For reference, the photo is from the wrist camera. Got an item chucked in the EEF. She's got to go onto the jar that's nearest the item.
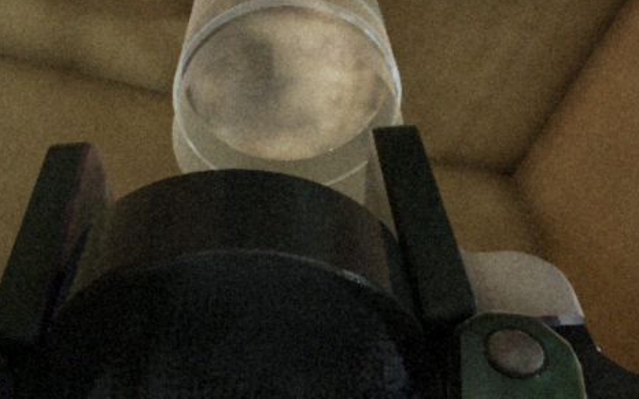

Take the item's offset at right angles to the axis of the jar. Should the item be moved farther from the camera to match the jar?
No
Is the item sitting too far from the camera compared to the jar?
Yes
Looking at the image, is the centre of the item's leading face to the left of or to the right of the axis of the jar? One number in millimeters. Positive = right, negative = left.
-7.1
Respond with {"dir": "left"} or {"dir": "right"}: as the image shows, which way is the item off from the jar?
{"dir": "left"}
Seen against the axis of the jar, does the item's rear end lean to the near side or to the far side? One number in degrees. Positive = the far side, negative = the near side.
1
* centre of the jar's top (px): x=287, y=144
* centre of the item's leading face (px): x=239, y=296
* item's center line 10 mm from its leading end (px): x=236, y=364
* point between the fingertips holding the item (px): x=240, y=173
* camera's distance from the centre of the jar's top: 11.0 cm
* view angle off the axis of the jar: 37°
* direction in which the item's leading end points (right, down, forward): [0.01, -0.59, 0.81]
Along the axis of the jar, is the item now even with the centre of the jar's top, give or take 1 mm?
no
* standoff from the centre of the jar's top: 31.4 mm
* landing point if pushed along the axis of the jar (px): x=245, y=151
